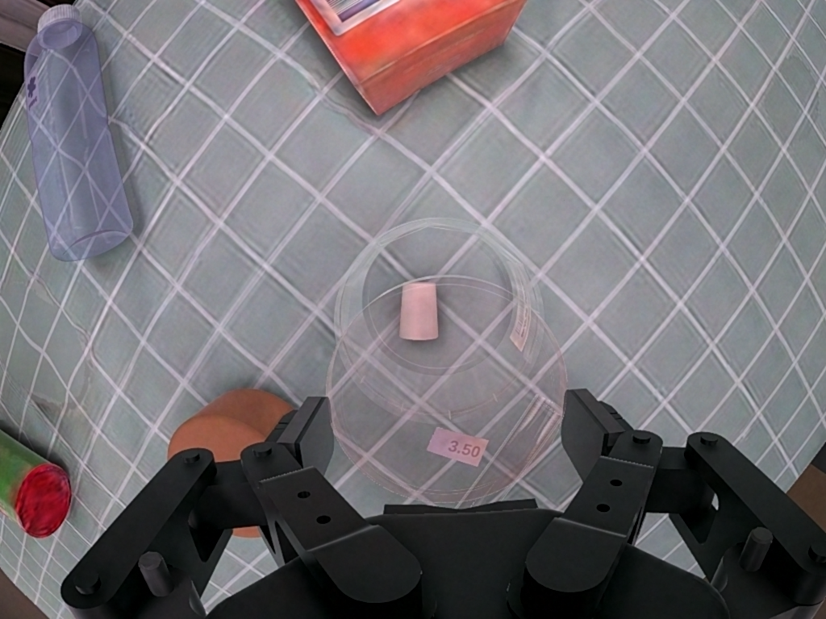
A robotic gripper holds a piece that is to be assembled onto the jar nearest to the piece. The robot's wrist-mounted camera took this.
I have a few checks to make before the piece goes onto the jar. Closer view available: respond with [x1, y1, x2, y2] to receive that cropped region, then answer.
[90, 119, 590, 619]
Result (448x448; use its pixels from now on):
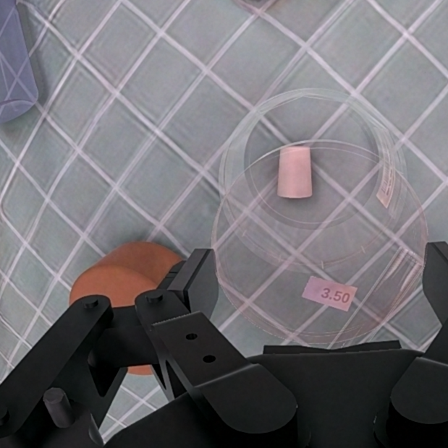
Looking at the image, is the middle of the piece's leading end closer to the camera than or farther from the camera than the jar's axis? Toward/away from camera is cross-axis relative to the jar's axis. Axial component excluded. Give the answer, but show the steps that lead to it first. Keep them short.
Leading end at [319, 244], jar at [313, 185]
Gap along the axis ≈ 10.4 mm
Pushed straight on, it lands at [319, 235]
Its miss has a component of 50.9 px farther from the camera
Scale that way ≈ 2.33 px/mm
Offset = 50.9 / 2.33 = 21.8 mm
Answer: Farther
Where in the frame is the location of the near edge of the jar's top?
[303, 92]
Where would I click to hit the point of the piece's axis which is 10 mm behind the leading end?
[321, 253]
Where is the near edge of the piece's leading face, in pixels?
[309, 139]
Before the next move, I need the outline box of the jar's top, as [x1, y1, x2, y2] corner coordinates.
[223, 92, 403, 269]
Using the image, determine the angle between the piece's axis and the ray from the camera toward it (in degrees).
21
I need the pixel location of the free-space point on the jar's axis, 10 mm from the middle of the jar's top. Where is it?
[313, 190]
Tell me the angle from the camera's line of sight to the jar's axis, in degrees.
12
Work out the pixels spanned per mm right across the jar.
2.5
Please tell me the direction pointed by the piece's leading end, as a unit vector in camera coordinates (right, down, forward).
[0.04, -0.16, 0.99]
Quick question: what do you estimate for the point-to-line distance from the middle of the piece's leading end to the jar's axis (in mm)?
21.9
